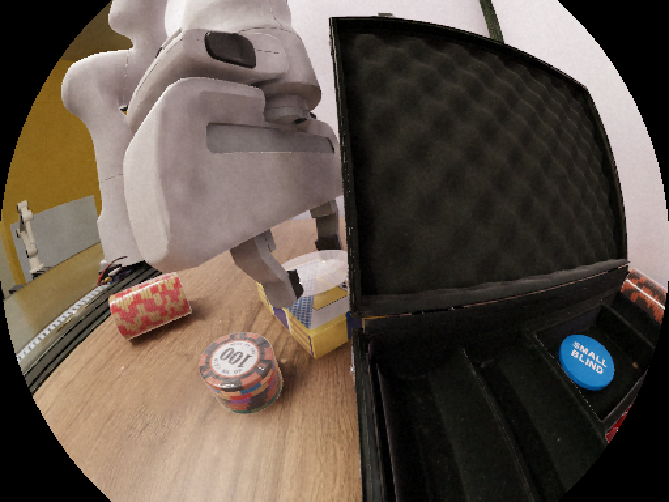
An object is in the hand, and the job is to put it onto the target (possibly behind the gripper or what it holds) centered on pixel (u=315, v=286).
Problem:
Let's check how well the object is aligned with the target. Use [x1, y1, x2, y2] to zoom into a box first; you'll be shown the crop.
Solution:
[210, 160, 460, 410]
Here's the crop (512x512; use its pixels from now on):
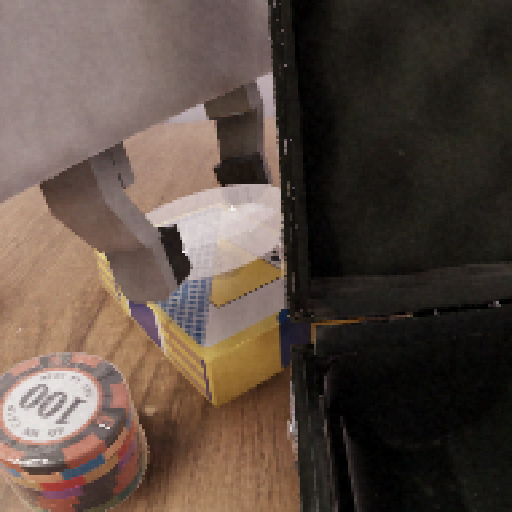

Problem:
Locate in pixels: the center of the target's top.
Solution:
(215, 259)

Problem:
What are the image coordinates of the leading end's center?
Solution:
(210, 240)

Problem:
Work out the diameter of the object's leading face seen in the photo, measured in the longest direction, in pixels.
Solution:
167 px

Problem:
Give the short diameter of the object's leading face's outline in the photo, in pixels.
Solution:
62 px

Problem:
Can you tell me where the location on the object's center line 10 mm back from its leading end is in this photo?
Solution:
(203, 214)

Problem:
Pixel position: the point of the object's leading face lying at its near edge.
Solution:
(213, 276)

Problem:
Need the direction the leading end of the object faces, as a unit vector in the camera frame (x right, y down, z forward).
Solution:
[0.24, 0.93, 0.28]

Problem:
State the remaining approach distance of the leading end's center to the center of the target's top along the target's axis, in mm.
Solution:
8.4 mm

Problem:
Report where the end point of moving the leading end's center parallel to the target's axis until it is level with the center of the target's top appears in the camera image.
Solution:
(213, 260)

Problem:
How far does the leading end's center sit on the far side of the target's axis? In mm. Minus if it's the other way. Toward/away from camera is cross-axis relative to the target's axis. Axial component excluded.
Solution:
0.1

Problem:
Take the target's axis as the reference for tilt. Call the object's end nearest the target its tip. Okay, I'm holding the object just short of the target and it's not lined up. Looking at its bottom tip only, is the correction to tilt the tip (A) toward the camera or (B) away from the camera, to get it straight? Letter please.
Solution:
B

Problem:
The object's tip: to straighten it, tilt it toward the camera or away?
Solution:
Away, by 5°.

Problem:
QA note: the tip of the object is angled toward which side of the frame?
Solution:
Right

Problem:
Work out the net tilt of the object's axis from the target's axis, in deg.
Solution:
11°
